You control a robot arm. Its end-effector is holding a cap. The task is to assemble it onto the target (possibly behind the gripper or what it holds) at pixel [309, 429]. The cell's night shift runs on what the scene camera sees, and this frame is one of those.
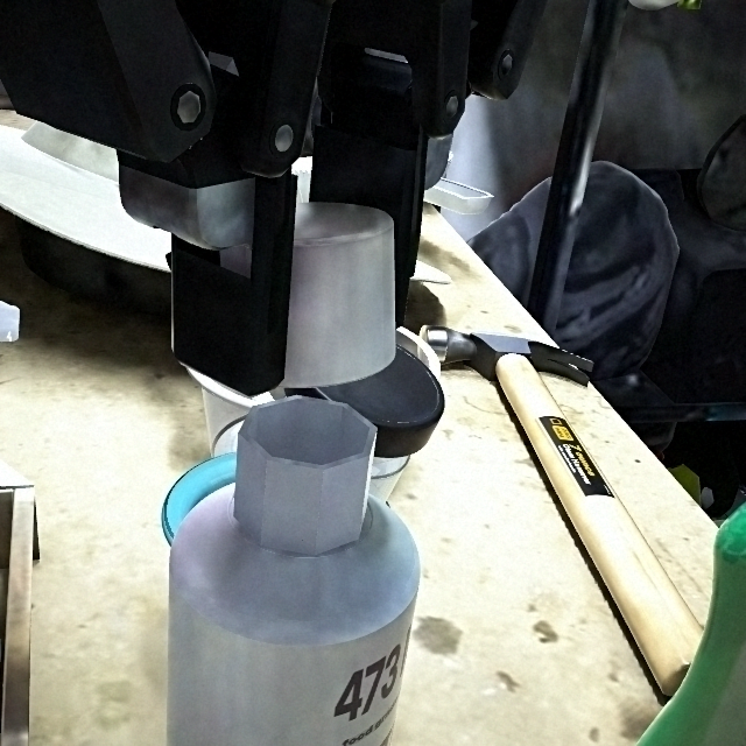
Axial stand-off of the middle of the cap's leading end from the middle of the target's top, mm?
14.9 mm
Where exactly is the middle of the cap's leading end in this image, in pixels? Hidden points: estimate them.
(308, 355)
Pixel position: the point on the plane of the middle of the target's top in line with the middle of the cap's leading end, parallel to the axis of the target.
(302, 424)
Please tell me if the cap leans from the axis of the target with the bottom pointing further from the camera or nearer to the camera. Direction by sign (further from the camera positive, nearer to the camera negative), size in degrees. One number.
-6.1
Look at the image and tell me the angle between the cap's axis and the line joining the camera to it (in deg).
69.8°
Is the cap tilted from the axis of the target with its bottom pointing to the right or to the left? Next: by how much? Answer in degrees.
right, 7.7°
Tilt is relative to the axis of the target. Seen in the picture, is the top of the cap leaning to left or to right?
left
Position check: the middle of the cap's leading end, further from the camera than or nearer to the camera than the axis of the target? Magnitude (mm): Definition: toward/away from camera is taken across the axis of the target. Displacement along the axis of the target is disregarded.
further, 1.6 mm
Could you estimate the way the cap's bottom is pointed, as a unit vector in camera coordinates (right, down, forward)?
[0.02, 0.93, 0.36]
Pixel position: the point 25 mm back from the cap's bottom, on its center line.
(301, 222)
